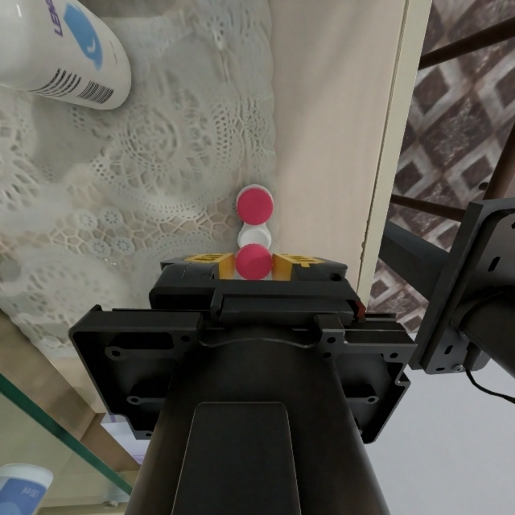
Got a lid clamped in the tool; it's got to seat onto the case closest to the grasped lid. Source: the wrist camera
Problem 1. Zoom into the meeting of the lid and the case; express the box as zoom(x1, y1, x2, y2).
zoom(200, 210, 300, 310)
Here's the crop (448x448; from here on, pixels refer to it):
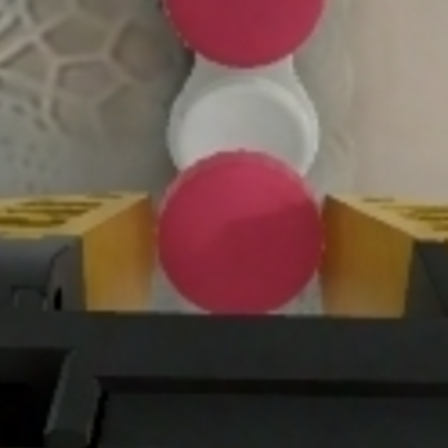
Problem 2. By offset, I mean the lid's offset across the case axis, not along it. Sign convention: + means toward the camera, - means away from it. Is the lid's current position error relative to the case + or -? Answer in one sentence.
The error is -.
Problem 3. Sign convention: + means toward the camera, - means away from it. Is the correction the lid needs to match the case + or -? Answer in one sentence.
The correction is +.
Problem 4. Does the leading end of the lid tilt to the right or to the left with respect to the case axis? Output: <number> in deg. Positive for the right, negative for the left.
-1
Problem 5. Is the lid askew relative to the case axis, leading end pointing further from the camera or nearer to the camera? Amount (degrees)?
8° further
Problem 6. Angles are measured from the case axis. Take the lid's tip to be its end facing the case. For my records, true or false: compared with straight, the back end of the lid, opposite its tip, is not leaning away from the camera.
True
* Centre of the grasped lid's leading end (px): [239, 227]
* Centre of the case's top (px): [243, 148]
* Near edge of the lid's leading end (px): [238, 148]
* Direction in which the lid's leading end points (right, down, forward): [-0.03, -0.35, 0.94]
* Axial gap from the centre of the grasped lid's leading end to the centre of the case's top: 22.1 mm
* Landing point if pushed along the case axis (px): [239, 171]
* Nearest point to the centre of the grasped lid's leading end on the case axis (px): [244, 202]
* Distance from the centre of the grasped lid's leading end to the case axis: 5.0 mm
